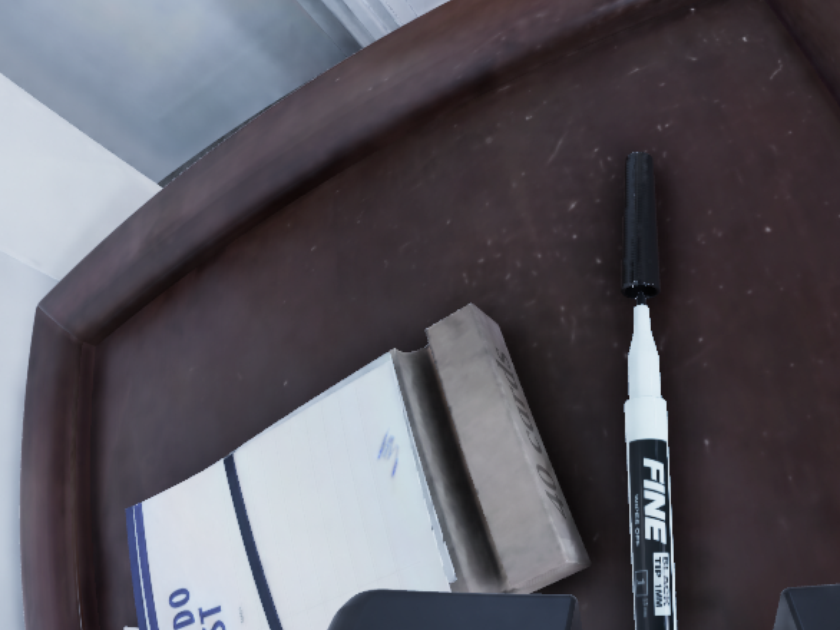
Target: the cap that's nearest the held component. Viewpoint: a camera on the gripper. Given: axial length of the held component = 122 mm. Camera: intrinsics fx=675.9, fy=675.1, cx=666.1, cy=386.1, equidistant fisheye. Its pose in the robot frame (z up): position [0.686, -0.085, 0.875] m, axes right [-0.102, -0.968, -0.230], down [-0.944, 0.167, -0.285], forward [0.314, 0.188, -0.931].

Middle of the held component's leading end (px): (640, 291)
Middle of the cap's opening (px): (640, 292)
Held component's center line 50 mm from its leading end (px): (648, 464)
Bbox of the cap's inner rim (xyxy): [624, 285, 656, 298]
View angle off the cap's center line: 65.4 deg
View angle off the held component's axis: 61.1 deg
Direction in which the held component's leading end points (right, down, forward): [-0.05, -0.93, 0.35]
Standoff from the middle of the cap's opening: 1 mm
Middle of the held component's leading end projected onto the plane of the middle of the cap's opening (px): (640, 289)
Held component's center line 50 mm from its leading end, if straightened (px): (643, 468)
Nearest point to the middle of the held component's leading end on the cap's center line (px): (640, 293)

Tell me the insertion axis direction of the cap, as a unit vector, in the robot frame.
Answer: [1.00, -0.08, 0.02]

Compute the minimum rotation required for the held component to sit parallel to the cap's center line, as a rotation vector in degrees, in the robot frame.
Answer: [0, -4, -2]

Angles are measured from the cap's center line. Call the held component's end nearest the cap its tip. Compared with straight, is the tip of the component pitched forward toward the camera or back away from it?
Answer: The tip is pitched back away from the camera.

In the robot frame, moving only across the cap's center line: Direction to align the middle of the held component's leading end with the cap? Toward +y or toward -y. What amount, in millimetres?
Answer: +y, 1 mm

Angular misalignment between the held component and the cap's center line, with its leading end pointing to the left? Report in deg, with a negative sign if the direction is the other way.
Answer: 1.4

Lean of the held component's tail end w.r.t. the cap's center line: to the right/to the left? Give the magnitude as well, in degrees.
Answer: Right, 1.4 deg
